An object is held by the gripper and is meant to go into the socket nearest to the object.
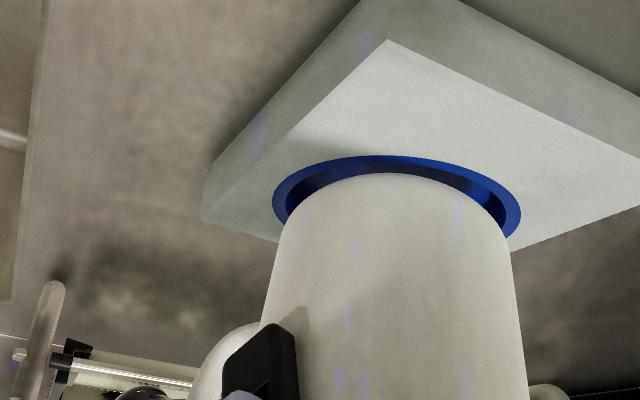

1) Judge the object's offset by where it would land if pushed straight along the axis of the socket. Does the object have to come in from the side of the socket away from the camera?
No

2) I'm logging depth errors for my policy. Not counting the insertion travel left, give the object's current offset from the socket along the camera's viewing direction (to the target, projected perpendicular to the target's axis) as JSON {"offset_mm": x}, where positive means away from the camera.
{"offset_mm": -4.5}

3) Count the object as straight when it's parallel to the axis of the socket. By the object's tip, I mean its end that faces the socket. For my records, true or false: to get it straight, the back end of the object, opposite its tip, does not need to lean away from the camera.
False

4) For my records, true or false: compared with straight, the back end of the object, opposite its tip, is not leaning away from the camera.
True

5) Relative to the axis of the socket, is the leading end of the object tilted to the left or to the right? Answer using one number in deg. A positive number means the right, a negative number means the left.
1.1

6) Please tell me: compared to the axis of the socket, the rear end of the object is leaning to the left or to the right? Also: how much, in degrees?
left, 1.1 degrees

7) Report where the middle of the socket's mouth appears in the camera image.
(393, 216)

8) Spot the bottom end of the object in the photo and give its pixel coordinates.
(391, 255)

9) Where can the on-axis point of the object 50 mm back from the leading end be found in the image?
(382, 368)

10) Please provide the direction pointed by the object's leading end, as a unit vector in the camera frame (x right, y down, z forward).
[0.15, -0.65, 0.75]

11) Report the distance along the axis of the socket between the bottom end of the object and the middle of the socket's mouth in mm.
17.8 mm

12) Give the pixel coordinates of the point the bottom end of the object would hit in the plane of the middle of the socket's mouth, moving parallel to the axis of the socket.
(394, 212)

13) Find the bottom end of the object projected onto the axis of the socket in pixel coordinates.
(390, 259)
